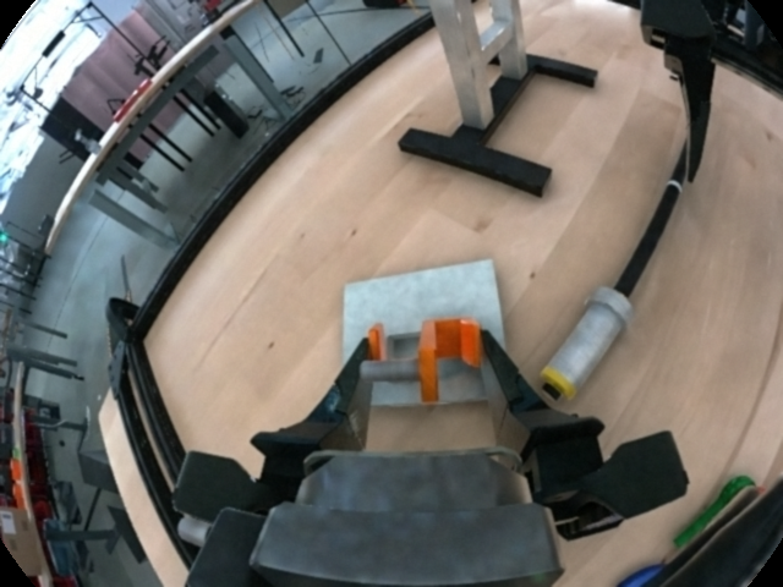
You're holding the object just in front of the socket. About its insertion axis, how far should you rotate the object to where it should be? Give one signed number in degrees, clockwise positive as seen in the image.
-3°
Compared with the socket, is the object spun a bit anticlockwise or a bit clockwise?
clockwise
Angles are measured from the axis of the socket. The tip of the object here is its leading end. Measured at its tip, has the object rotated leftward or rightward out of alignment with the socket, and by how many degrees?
Leftward, 11°
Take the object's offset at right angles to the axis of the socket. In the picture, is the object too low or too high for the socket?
It's too high in the picture.
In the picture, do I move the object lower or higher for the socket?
Move it lower in the picture.
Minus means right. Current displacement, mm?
3.0 mm
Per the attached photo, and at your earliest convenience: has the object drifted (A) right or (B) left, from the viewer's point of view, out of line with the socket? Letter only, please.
B
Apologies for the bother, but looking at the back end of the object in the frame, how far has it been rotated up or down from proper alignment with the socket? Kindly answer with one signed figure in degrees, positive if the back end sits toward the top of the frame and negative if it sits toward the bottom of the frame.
-26°
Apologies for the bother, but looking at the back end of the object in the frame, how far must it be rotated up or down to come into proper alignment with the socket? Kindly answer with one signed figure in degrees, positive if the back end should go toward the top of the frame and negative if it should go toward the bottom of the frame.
+26°
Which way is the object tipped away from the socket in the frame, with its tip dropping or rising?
rising
